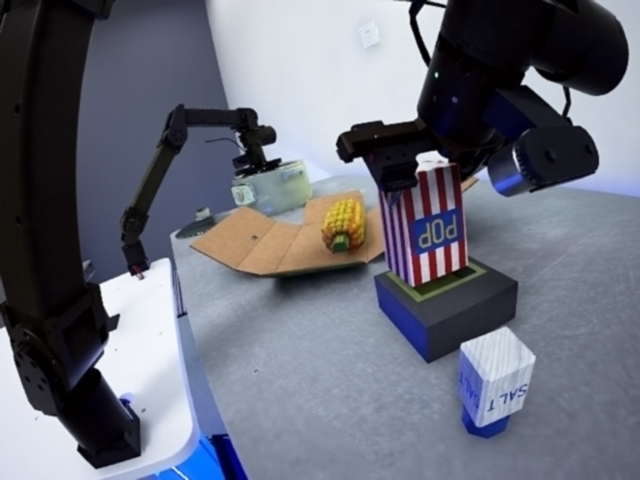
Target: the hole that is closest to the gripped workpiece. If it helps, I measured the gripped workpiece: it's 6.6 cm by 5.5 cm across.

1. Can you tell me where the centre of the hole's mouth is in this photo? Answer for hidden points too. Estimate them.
x=435, y=272
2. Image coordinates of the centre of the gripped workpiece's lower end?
x=426, y=266
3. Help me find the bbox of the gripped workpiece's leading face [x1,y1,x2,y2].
[386, 248, 468, 287]
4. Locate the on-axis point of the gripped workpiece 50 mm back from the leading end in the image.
x=421, y=219
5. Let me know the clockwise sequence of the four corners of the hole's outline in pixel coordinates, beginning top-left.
x=394, y=273, x=446, y=254, x=477, y=271, x=421, y=296
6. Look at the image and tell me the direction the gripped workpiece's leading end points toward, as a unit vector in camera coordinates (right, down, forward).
[0.21, 0.92, 0.32]
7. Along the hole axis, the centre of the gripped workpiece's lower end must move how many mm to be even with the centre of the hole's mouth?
9.9 mm
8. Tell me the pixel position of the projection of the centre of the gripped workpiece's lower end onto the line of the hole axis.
x=434, y=264
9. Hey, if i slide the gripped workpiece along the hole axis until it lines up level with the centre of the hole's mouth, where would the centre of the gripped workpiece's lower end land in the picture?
x=427, y=274
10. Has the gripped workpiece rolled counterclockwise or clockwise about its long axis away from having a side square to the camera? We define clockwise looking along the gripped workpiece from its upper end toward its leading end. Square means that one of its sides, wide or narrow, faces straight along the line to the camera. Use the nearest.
Counterclockwise
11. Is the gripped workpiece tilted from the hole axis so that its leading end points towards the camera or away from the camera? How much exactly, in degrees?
0°
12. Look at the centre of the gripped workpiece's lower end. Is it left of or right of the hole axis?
Left
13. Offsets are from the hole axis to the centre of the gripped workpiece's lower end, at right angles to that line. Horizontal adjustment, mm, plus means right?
8.8 mm
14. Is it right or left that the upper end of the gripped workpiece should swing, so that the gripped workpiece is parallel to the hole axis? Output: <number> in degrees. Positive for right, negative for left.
-1
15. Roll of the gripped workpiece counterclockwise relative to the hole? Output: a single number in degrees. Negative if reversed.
0
